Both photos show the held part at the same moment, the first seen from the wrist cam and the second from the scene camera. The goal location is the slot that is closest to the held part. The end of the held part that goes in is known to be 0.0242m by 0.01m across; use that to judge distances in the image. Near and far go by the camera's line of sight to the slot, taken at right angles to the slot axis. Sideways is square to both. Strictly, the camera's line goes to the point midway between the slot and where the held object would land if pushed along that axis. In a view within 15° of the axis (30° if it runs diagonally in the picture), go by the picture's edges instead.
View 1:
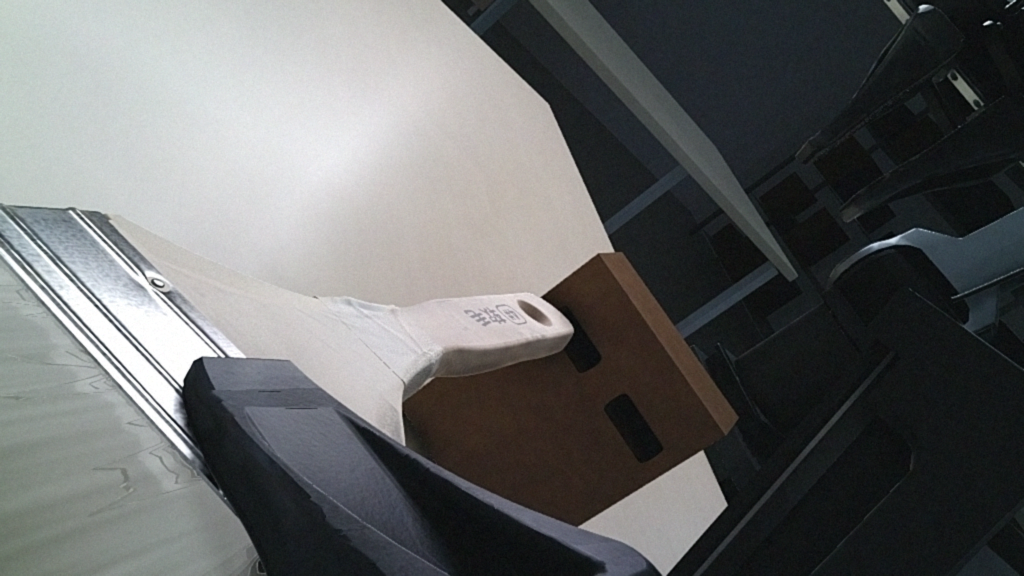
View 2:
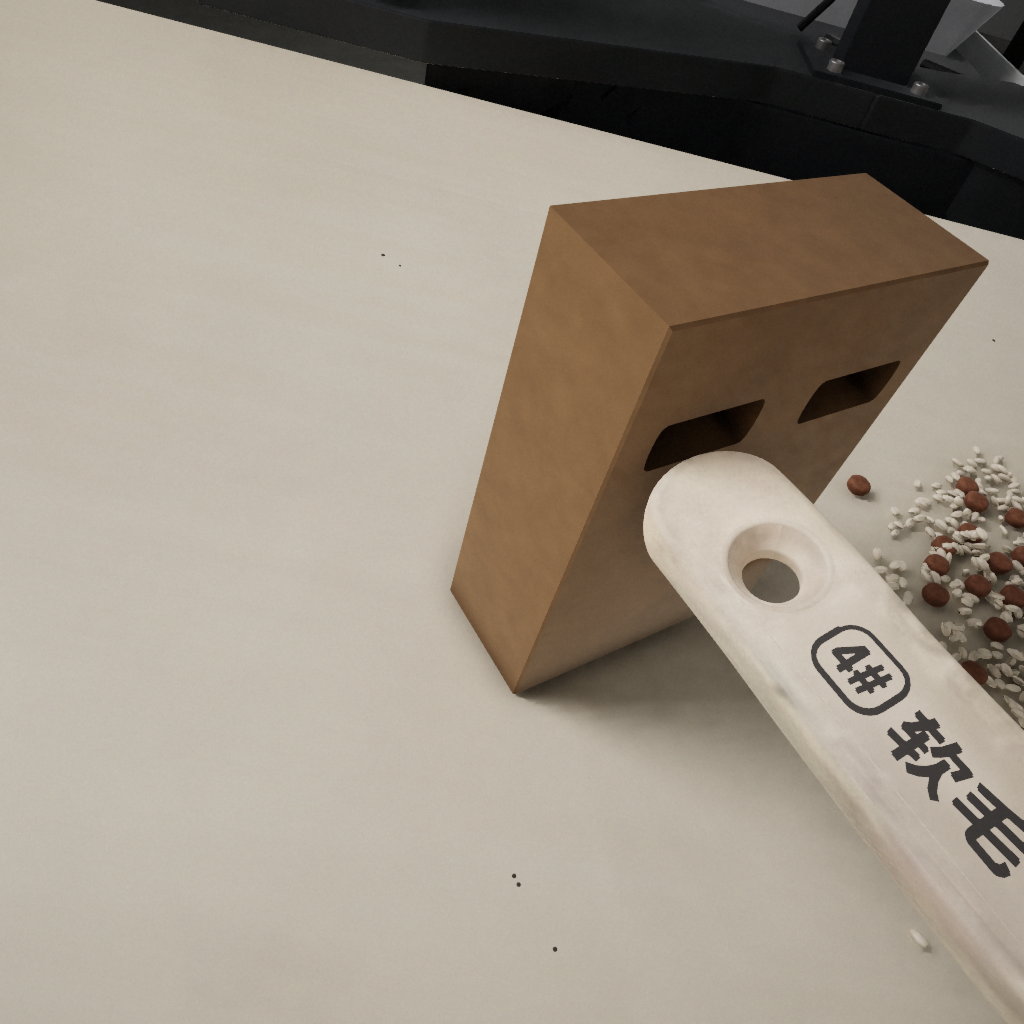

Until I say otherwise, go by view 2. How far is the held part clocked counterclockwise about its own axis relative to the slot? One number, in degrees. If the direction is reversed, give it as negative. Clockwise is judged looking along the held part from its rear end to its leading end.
17
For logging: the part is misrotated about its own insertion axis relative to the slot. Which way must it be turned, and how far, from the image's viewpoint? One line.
clockwise 17 degrees
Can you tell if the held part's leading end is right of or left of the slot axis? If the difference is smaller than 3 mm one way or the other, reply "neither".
left
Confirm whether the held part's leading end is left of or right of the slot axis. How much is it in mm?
7.5 mm left
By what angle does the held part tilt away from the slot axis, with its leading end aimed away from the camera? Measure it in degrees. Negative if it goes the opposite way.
1
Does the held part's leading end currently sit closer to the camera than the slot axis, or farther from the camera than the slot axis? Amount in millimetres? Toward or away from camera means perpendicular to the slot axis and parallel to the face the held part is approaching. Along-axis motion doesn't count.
6.4 mm closer
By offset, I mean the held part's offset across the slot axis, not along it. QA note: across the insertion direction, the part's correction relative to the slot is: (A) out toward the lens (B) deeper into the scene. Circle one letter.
B
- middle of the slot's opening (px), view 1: (573, 339)
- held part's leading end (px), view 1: (551, 320)
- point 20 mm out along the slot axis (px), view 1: (554, 345)
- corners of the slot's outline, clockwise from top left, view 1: (543, 319), (565, 303), (603, 359), (580, 375)
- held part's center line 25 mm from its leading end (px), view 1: (524, 325)
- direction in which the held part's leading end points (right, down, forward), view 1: [0.40, -0.03, 0.92]
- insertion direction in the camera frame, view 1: [0.40, -0.05, 0.92]
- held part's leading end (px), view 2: (678, 473)
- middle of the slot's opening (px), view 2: (705, 435)
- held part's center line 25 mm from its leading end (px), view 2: (778, 588)
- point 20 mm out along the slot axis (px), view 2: (782, 518)
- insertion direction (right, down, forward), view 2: [-0.50, -0.71, 0.49]
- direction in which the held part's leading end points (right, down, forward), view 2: [-0.49, -0.71, 0.51]
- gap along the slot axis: 5.2 mm
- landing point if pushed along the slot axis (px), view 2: (660, 452)
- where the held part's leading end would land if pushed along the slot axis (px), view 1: (556, 319)
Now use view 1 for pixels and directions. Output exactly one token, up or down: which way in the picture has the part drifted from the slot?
up
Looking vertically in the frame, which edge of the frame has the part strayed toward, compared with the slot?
The top edge
